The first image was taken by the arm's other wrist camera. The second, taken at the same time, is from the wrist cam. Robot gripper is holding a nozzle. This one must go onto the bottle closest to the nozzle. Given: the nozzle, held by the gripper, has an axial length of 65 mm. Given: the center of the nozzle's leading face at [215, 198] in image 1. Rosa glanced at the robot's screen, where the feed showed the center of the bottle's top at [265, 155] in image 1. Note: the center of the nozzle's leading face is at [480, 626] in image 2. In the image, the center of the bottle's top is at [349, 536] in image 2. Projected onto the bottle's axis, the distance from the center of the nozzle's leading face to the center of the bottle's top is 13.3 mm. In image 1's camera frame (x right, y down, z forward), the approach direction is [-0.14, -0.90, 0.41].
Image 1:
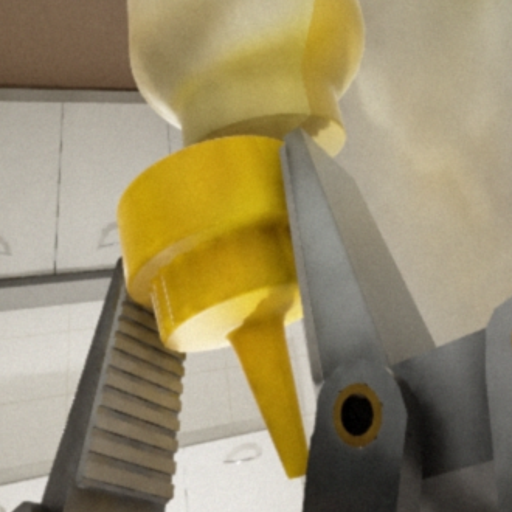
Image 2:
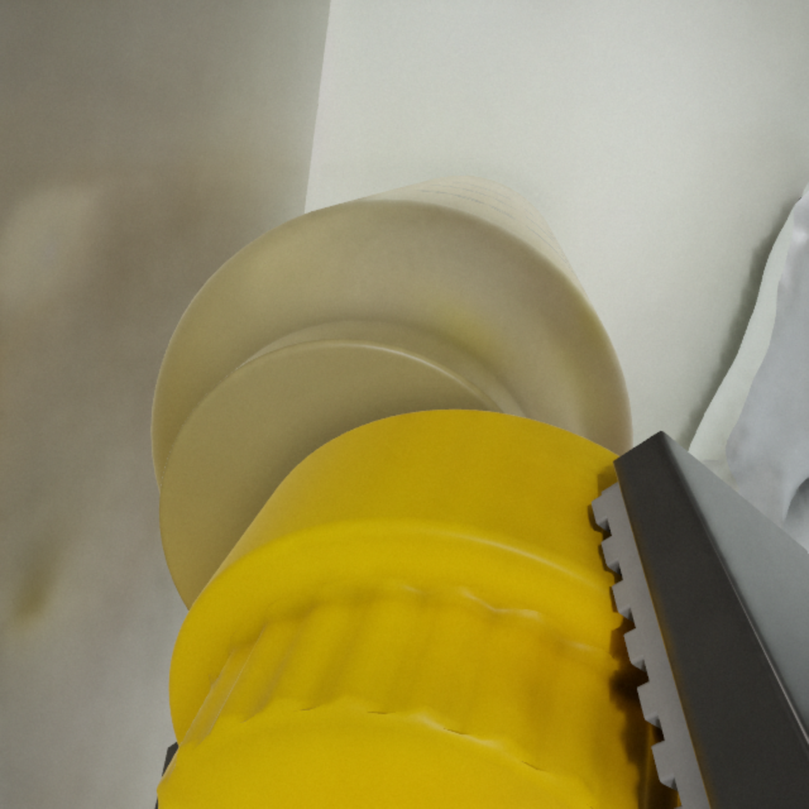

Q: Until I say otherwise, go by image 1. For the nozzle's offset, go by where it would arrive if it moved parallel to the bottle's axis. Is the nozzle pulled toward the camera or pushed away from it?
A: pulled
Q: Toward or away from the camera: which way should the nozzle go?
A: Away from the camera
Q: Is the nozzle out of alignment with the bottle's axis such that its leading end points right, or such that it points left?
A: left
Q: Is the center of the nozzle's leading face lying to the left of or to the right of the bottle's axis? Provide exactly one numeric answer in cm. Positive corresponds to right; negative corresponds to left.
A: -1.61
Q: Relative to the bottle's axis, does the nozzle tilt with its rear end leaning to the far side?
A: no
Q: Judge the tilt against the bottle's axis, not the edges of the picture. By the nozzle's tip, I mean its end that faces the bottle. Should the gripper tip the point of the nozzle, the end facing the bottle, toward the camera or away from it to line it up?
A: Toward the camera
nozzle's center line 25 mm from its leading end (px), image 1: [241, 282]
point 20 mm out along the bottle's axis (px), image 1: [276, 219]
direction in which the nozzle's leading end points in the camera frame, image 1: [-0.30, -0.78, 0.56]
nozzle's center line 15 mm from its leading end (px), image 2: [451, 730]
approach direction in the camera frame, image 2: [0.11, -0.26, 0.96]
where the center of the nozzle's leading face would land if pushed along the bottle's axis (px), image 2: [483, 572]
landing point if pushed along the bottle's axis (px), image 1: [211, 155]
